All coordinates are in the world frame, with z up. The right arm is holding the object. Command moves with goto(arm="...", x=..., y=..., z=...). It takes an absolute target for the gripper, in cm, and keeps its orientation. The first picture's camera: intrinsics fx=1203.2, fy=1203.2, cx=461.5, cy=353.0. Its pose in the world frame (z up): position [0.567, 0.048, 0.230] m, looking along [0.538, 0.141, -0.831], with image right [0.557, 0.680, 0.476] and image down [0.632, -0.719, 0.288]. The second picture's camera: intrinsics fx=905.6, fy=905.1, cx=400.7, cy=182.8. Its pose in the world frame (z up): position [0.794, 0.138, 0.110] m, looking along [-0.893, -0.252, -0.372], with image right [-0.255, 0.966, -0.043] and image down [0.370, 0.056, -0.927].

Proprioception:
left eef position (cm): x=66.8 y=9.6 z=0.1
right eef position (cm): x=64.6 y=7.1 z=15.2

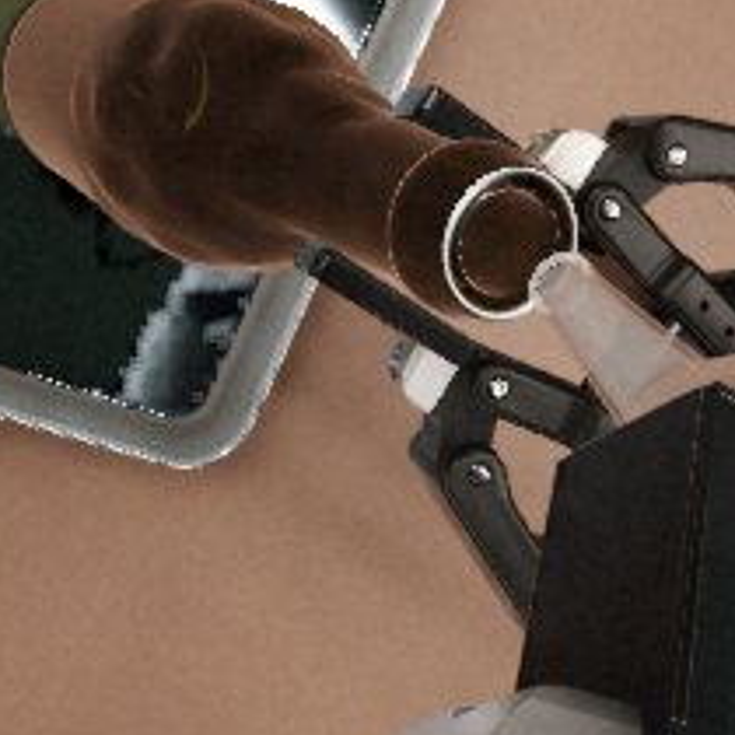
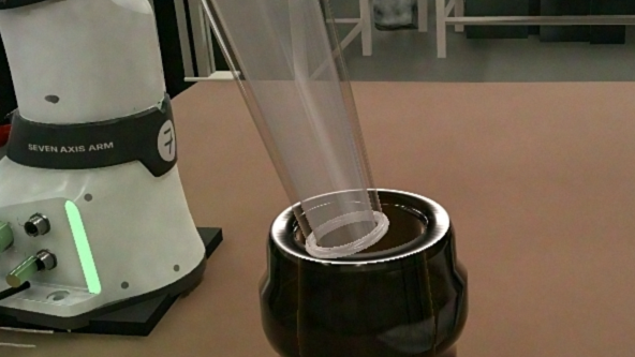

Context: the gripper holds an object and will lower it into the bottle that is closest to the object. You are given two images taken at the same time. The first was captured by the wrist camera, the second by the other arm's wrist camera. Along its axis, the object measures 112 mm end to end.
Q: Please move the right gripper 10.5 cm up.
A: goto(arm="right", x=64.6, y=7.1, z=25.7)
